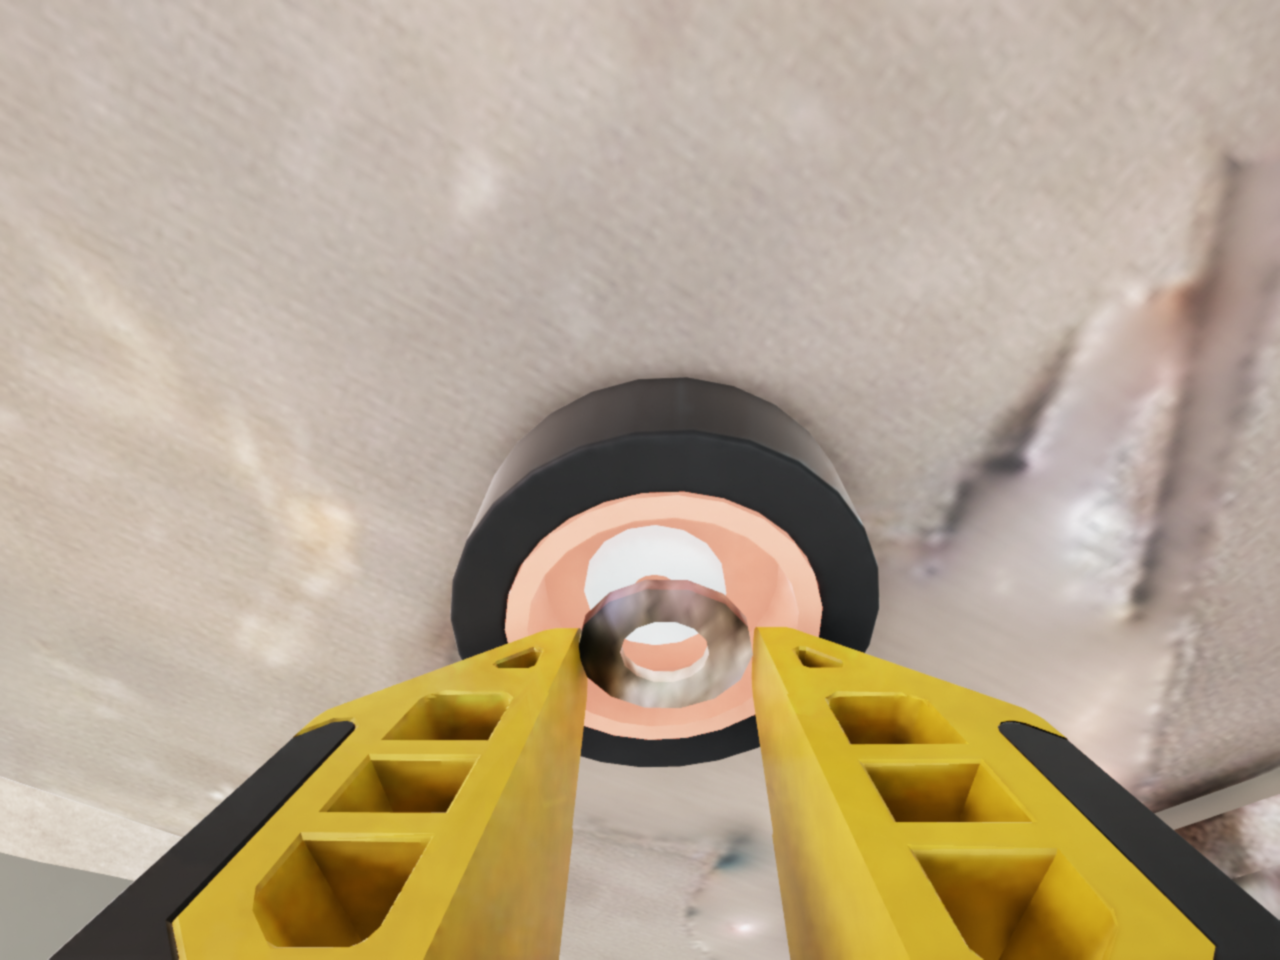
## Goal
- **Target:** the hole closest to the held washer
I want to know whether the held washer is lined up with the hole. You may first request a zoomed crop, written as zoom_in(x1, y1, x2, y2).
zoom_in(340, 240, 910, 810)
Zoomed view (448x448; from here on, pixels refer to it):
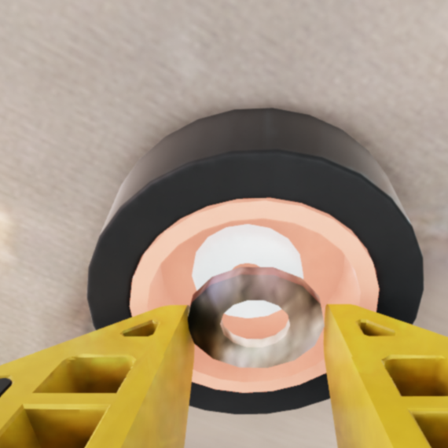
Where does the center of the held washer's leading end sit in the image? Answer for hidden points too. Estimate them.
[255, 316]
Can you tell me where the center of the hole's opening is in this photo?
[251, 309]
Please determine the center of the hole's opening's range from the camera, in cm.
10.1 cm
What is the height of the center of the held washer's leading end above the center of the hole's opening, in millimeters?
3.6
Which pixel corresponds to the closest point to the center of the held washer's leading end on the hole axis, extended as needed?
[251, 323]
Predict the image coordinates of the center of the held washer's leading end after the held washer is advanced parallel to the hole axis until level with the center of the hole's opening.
[254, 303]
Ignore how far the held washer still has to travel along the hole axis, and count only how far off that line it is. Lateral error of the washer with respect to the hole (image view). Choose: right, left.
Right
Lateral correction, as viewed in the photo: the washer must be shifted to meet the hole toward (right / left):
Left
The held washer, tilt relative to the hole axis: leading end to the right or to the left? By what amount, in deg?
1° right
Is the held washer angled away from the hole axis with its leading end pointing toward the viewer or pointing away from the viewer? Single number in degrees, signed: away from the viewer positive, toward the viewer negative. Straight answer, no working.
-1
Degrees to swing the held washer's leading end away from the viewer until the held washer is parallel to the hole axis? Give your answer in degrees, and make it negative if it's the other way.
1
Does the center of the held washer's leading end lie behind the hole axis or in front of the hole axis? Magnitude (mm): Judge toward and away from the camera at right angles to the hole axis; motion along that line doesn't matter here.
1.8 mm in front
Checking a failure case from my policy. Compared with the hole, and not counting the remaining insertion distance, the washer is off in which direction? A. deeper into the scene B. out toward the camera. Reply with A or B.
B
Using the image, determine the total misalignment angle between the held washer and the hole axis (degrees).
1
